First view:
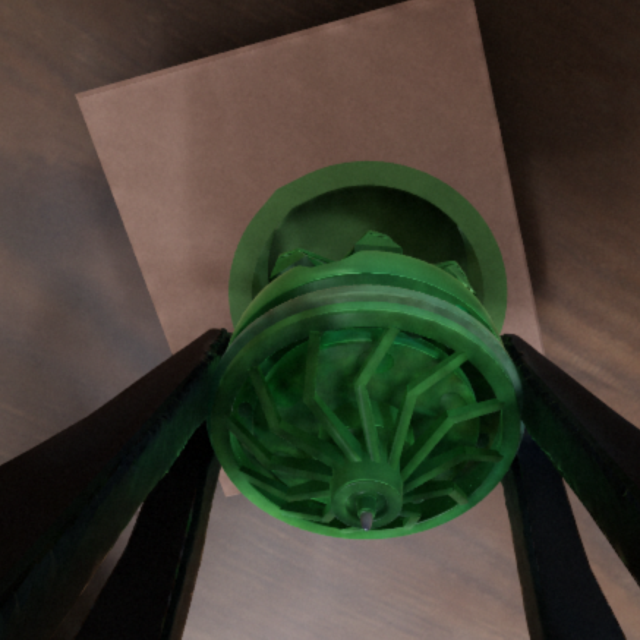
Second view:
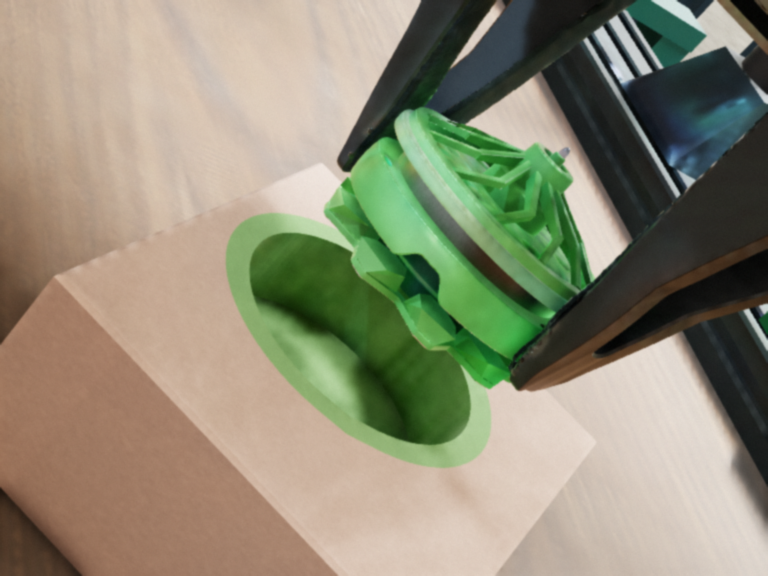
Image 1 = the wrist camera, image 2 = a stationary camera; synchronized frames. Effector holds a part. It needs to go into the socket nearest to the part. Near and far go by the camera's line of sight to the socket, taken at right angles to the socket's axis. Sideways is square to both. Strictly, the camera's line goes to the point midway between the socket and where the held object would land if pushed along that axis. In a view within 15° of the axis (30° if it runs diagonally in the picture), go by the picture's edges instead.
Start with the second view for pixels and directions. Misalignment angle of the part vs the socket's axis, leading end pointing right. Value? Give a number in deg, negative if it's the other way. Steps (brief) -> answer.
Leading end at (417, 290)
30 mm back along its center line: (534, 181)
If it were straight, that would be at (522, 180)
The difference has a component of 10.1 px right
At about 5.57 px/mm, that's 10.1 / 5.57 = 1.8 mm
Its tail end leans asin(1.8 / 30) = 3° that way, so its leading end points left
Answer: -3

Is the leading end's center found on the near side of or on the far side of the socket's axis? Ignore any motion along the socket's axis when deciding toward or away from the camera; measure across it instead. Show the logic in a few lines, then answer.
The second view: leading end at (417, 290), socket at (363, 335)
The first view: leading end at (365, 341), socket at (367, 299)
Let g be the gap along the axis, d the offset away from the second view's camera, and s the offset to the right in the second view
s ≈ 1.7 mm
In the second view it looks 13.0 mm out along the axis: 0.88 g + 0.47 d = 13.0
In the first view it looks 8.4 mm out along the axis: 0.37 g + 0.87 d + 0.33 s = 8.4
Solving: g = 12.9 mm, d = 3.5 mm
Answer: Far side

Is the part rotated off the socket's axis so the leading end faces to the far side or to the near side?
Near side
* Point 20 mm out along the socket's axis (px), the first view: (366, 339)
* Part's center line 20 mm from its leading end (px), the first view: (365, 418)
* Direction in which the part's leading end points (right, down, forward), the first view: [0.00, -0.41, 0.91]
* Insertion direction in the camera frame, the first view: [0.01, -0.21, 0.98]
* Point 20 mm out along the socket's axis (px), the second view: (429, 264)
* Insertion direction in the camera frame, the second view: [-0.61, 0.66, 0.45]
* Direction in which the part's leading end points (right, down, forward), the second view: [-0.70, 0.66, 0.27]
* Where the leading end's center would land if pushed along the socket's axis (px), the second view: (376, 335)
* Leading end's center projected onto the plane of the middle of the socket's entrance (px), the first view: (365, 316)

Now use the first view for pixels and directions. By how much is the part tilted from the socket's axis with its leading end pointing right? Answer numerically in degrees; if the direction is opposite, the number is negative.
-1

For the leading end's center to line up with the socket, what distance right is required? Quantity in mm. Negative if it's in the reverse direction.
0.3
